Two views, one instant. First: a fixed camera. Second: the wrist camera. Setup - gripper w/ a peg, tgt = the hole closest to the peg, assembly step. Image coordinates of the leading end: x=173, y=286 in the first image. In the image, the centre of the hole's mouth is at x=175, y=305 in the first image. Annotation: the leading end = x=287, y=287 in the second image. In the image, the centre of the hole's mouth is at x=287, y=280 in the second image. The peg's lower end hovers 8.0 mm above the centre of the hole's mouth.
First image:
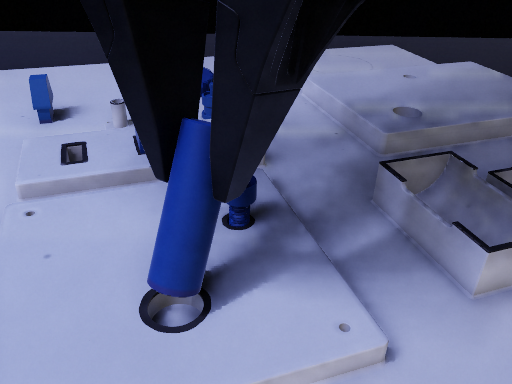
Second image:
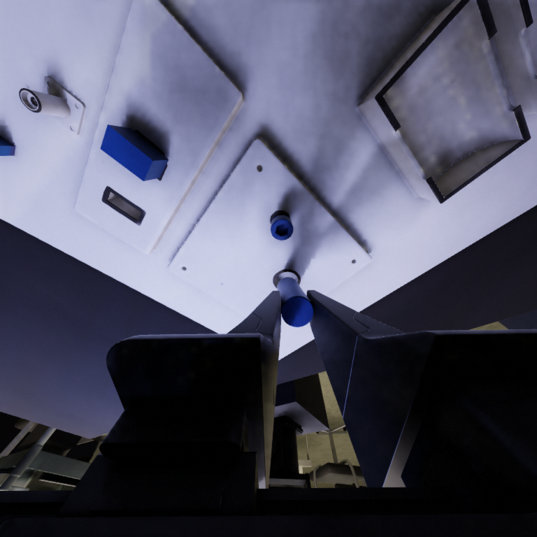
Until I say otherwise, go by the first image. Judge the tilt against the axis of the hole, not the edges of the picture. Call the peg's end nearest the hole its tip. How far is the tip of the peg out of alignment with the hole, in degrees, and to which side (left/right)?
16.5 degrees, left

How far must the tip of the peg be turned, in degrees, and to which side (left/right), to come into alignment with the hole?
16.5 degrees, right

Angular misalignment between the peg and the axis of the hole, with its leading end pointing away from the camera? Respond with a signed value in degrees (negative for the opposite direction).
-18.7

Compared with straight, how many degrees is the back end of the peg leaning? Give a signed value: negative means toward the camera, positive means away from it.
+18.7°
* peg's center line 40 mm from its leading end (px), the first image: x=203, y=155
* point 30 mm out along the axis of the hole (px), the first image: x=168, y=225
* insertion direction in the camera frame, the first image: [-0.03, 0.85, 0.52]
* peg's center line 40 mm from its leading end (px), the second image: x=294, y=305
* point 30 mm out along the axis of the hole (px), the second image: x=289, y=308
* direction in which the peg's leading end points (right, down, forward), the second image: [0.01, -0.14, 0.99]
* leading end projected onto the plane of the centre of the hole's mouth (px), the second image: x=287, y=281
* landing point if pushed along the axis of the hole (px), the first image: x=175, y=305
